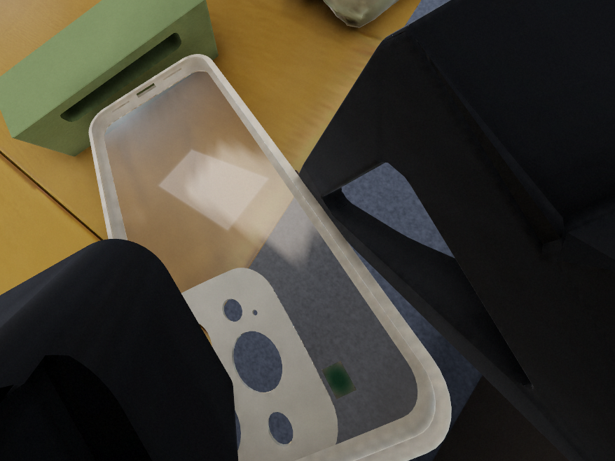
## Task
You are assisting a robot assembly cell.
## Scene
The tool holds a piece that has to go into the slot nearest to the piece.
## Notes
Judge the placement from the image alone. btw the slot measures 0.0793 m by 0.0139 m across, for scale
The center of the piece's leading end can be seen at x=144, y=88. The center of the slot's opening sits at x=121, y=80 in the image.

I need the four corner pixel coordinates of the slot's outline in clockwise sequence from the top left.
x=57, y=116, x=177, y=30, x=183, y=44, x=72, y=123
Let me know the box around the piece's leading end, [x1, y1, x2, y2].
[94, 52, 195, 121]
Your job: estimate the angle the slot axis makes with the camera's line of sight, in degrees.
55°
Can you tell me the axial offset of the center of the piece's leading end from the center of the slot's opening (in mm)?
11.9 mm
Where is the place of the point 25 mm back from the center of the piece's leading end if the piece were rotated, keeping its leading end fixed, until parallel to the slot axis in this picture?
x=167, y=123
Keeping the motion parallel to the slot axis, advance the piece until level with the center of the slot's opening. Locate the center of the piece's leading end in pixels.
x=134, y=72
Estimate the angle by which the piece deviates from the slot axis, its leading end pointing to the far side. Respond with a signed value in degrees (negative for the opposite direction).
20
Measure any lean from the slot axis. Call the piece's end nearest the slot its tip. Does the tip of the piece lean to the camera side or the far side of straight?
It leans to the far side, by 20°.
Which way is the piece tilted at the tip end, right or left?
Right
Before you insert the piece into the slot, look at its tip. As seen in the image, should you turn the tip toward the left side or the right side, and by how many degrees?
The left side, 7 degrees
